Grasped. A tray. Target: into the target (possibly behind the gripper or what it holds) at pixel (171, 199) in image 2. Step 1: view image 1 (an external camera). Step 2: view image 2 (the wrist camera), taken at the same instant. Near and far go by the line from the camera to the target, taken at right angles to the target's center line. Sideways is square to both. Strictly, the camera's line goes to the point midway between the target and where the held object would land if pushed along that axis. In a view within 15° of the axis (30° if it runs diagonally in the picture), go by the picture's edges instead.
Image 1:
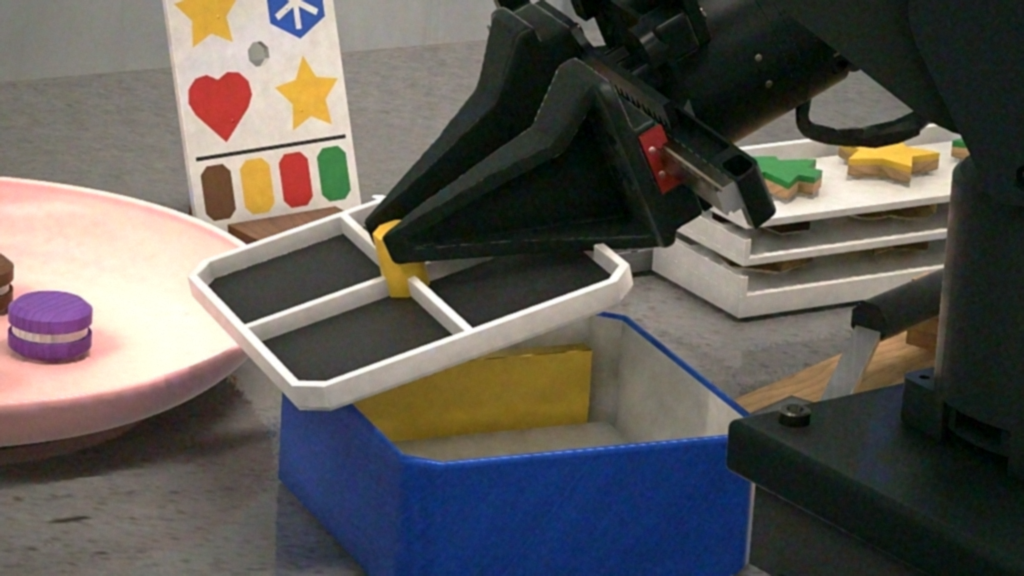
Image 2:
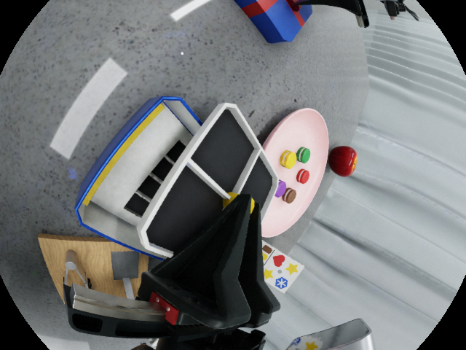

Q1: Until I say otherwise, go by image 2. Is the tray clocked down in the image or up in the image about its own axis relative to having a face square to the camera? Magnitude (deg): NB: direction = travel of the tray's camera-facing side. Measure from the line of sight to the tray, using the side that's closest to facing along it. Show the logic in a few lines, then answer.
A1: Across its leading end, its midline runs from (192, 261) to (253, 146)
Square to the camera, that would run from (206, 262) to (244, 136)
So it's rolled about 17° up in the image
Final answer: Up, 17 deg
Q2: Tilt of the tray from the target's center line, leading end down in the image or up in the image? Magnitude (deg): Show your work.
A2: Leading end at (225, 199)
10 mm back along its center line: (235, 202)
If it were straight, that would be at (233, 205)
The difference has a component of 3.5 px up in the image
At about 1.31 px/mm, that's 3.5 / 1.31 = 2.7 mm
Its tail end leans asin(2.7 / 10) = 16° that way, so its leading end points down in the image
Final answer: Down, 16 deg
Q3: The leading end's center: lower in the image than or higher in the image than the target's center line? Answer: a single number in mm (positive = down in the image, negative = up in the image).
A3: -29.9
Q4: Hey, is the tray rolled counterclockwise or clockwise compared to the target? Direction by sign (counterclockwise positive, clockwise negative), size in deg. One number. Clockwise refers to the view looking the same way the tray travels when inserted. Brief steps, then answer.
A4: Across its leading end, its midline runs from (192, 261) to (253, 146)
Matched to the target, that would run from (192, 261) to (253, 147)
So it's rolled about 0°
Final answer: 0
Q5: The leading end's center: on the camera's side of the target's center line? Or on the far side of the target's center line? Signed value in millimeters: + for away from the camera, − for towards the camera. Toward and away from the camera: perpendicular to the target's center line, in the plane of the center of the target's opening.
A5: +22.7
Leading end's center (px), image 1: (409, 295)
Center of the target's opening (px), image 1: (519, 381)
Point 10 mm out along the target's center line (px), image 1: (521, 350)
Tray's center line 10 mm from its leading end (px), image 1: (403, 267)
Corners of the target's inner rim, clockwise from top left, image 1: (282, 334), (613, 308), (767, 430), (414, 464)
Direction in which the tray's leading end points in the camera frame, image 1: [0.18, 0.88, 0.43]
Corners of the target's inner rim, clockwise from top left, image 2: (173, 90), (247, 182), (178, 264), (72, 218)
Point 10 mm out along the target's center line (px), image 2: (176, 205)
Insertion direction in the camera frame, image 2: [-0.61, -0.35, 0.71]
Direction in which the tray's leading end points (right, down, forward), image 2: [-0.75, -0.12, 0.65]
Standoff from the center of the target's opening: 21.2 mm
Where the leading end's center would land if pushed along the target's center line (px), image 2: (211, 188)
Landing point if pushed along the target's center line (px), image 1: (405, 360)
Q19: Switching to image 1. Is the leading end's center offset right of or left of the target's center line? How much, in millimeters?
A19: Left, 35.3 mm
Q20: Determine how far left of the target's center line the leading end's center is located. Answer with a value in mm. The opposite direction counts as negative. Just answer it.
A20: +35.3
